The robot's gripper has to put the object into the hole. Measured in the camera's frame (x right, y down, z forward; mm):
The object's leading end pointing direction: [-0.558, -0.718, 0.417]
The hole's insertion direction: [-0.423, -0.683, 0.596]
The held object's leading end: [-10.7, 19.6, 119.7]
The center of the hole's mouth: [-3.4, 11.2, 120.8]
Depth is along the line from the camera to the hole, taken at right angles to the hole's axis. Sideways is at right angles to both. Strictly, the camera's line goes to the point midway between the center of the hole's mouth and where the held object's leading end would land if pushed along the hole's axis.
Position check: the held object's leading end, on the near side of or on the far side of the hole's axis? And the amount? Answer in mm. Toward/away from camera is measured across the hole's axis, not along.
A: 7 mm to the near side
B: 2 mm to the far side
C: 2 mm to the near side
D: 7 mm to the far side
B
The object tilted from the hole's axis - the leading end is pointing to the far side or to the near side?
near side
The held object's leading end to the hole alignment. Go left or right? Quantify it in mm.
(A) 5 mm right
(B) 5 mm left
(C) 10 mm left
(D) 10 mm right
D
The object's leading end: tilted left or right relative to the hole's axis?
left
